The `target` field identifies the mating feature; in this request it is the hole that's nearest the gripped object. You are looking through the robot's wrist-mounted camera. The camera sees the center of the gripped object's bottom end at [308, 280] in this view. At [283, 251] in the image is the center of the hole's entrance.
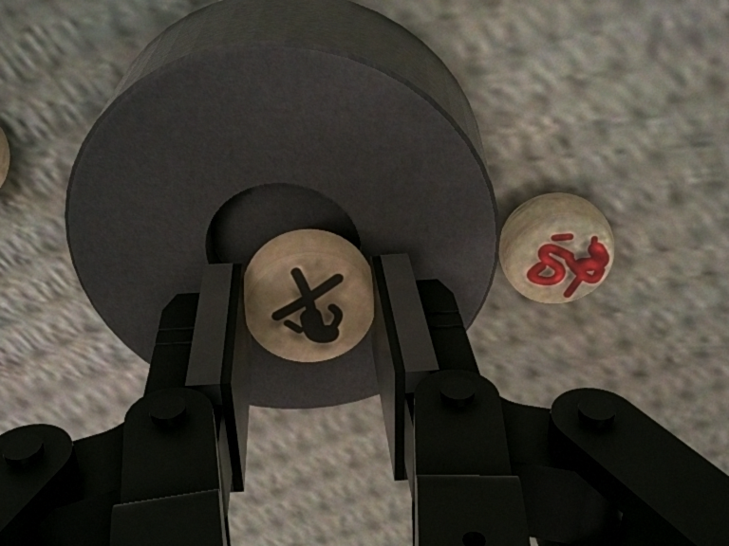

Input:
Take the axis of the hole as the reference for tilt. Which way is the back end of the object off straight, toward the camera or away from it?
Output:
Toward the camera, by 3°.

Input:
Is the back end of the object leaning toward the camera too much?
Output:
Yes

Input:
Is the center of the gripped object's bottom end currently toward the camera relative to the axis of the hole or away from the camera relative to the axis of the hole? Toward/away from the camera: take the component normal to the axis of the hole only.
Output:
Away

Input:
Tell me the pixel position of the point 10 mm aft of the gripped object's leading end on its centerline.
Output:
[309, 310]

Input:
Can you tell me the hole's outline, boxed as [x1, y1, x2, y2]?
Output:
[205, 183, 361, 314]

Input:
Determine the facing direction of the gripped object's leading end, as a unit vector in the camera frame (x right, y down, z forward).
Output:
[-0.08, -0.52, 0.85]

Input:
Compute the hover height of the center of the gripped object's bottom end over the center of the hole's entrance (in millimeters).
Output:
4.1 mm

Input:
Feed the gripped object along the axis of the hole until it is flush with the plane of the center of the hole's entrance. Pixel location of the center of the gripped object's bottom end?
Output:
[309, 268]

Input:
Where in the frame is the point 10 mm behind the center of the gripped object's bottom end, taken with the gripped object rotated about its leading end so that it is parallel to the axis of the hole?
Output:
[305, 312]

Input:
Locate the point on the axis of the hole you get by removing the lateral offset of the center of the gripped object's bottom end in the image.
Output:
[281, 263]

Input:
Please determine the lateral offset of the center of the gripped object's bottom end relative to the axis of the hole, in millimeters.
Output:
6.2 mm
